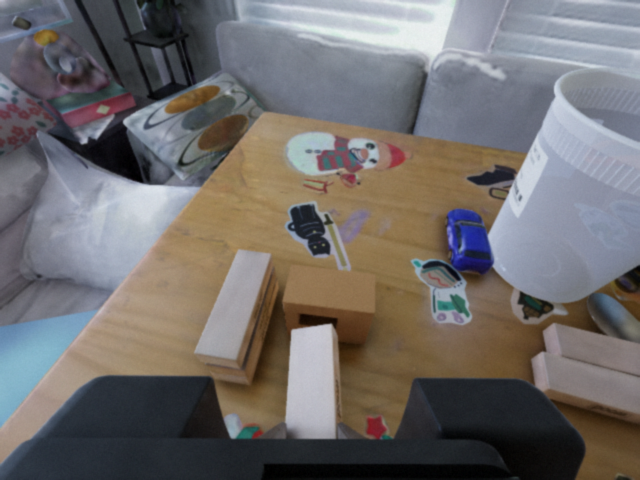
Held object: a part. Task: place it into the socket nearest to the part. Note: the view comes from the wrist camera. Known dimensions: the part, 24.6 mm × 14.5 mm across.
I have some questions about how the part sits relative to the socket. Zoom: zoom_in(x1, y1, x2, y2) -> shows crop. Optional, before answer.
zoom_in(210, 200, 460, 450)
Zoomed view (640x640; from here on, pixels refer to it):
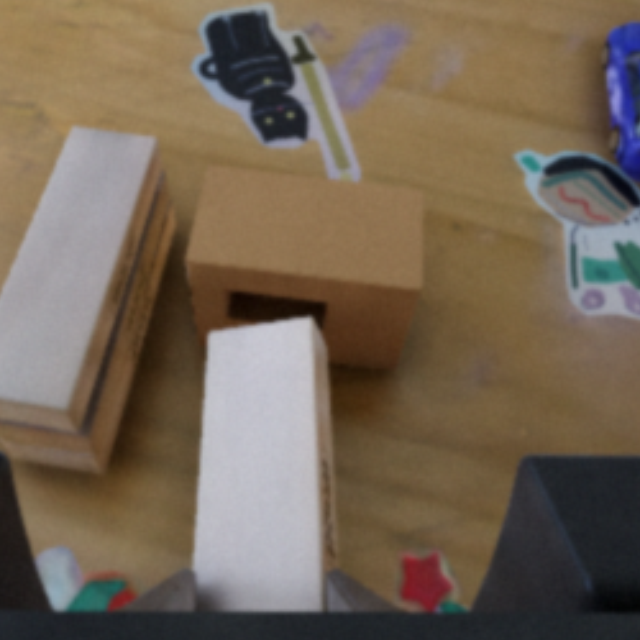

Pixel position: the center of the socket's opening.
(275,310)

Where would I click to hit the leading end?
(268,338)

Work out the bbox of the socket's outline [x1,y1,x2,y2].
[224, 289, 327, 330]

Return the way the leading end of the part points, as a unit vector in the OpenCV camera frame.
[-0.01, -0.69, 0.72]

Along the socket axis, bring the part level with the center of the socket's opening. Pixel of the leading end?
(276,284)

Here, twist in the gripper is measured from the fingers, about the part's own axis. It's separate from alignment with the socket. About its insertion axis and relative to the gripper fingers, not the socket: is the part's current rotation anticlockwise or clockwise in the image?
anticlockwise

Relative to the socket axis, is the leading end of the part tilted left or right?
Left

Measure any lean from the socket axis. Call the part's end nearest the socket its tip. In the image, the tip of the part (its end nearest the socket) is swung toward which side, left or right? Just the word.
left

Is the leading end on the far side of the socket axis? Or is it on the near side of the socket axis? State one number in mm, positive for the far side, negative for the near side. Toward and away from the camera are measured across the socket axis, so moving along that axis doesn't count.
-14.1

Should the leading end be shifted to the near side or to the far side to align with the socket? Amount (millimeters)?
14.1 mm to the far side

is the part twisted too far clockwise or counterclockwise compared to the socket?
counterclockwise

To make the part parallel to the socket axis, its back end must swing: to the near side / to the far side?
Far side

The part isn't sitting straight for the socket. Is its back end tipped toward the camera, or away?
Toward

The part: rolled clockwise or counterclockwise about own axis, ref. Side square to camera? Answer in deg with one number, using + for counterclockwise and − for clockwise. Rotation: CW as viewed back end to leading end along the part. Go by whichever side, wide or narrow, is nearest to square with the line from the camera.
16.1
